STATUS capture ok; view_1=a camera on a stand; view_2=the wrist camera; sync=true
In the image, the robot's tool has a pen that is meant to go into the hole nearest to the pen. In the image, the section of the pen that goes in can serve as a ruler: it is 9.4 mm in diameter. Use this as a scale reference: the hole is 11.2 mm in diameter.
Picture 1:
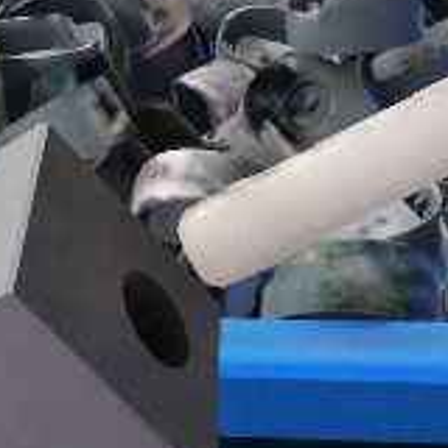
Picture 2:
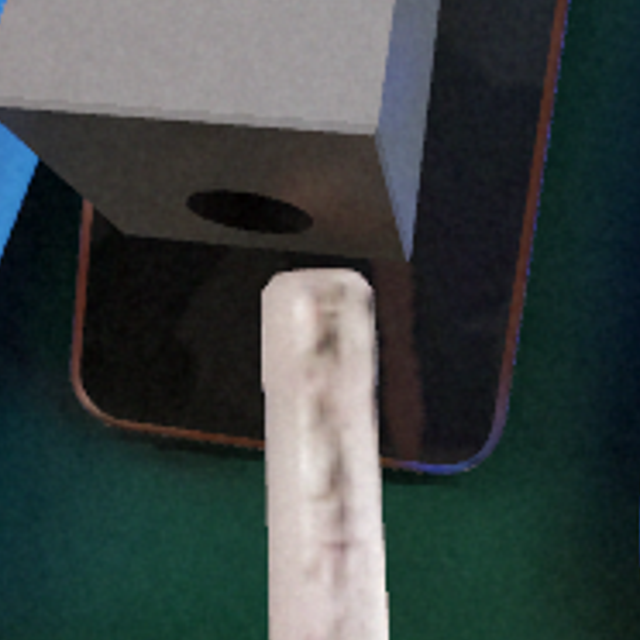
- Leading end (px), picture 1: (193, 254)
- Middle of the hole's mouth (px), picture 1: (156, 319)
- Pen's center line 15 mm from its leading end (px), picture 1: (323, 189)
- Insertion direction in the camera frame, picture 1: [-0.76, 0.49, 0.43]
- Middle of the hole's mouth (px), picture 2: (249, 213)
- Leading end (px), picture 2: (316, 274)
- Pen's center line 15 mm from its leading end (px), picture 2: (322, 469)
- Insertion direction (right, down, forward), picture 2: [0.14, -0.91, 0.39]
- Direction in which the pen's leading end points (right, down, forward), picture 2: [-0.04, -0.96, 0.27]
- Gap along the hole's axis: 5 mm
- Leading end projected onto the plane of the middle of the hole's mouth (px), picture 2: (324, 218)
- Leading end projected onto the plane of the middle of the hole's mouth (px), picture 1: (156, 275)
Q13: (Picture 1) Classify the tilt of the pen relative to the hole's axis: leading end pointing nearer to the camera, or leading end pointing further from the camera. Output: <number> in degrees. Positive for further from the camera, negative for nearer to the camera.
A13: -12
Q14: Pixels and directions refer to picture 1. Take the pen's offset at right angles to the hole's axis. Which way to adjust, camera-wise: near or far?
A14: Near.
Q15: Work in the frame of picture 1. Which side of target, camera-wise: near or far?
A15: Far.
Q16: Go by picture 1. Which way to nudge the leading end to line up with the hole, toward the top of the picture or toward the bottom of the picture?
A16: Down
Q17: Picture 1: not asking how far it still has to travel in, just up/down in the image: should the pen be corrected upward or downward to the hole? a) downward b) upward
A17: a
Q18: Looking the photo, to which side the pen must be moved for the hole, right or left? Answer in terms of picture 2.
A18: Left
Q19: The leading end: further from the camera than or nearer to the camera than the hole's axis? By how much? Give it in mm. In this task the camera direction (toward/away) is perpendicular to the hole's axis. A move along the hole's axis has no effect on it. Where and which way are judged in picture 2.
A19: 2 mm nearer
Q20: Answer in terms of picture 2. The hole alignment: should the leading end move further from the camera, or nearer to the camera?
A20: Further
